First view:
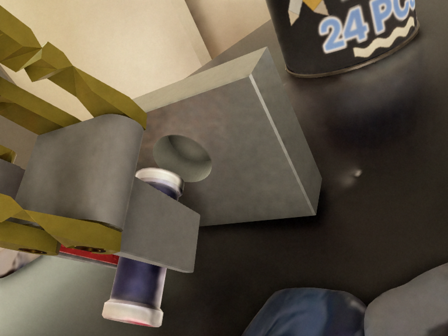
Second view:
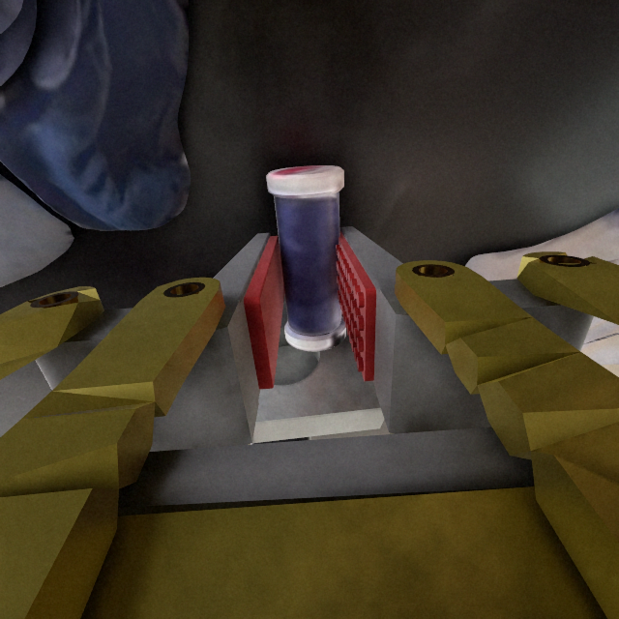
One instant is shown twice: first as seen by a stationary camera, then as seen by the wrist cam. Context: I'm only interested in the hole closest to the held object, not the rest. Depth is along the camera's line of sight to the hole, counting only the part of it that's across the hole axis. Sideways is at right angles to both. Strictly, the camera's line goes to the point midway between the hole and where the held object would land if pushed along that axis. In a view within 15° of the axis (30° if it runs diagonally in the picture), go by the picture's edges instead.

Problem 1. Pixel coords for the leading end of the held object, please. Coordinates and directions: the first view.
[159, 178]
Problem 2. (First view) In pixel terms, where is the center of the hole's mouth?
[181, 159]
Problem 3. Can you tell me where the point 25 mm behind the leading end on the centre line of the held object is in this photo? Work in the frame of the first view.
[144, 233]
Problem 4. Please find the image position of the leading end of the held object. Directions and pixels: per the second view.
[315, 335]
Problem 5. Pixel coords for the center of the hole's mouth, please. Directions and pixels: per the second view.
[284, 354]
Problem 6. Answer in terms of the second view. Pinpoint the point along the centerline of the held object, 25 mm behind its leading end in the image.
[312, 276]
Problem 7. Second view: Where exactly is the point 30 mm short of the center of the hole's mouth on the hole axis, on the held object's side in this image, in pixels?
[273, 306]
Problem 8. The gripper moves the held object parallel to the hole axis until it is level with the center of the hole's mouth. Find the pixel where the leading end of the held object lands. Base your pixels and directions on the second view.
[316, 341]
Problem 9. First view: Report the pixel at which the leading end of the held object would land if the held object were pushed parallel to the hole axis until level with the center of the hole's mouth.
[164, 172]
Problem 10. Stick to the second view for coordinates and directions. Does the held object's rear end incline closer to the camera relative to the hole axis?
no
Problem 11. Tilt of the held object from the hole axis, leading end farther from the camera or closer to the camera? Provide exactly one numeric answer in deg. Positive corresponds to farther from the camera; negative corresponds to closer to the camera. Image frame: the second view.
-21
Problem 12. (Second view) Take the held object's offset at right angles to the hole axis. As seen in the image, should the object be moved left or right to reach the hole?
Left
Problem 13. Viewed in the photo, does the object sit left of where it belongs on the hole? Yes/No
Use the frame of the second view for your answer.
No
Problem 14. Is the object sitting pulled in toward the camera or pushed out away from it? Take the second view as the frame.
Pushed out away from the camera, 3.7 mm.
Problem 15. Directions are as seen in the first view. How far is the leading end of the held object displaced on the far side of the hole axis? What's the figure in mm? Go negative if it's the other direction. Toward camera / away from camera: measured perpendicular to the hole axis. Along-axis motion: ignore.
13.1
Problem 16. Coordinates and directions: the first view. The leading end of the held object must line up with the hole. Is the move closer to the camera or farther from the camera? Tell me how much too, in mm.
13.1 mm closer
